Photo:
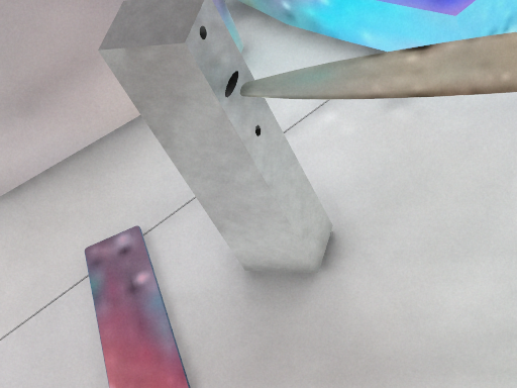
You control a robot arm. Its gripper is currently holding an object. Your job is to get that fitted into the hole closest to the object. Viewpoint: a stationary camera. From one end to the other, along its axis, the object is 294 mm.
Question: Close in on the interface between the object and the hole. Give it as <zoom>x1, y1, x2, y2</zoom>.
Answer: <zoom>200, 0, 370, 170</zoom>
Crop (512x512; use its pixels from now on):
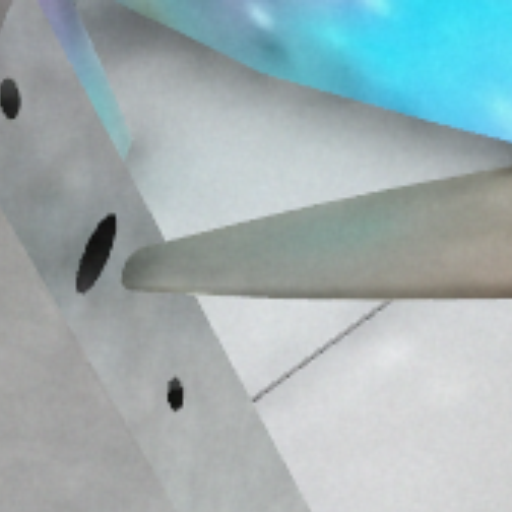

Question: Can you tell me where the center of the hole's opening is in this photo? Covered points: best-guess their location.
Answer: [96, 253]

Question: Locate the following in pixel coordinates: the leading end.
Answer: [126, 270]

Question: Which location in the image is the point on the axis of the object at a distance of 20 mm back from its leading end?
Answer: [290, 253]

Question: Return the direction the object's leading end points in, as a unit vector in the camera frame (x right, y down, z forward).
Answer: [-0.92, 0.05, 0.38]

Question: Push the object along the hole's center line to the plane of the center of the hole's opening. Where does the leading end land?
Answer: [102, 271]

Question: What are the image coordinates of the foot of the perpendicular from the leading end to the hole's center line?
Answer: [120, 252]

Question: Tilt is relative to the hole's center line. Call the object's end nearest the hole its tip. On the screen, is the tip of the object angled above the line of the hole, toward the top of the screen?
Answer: No

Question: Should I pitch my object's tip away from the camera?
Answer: Yes.
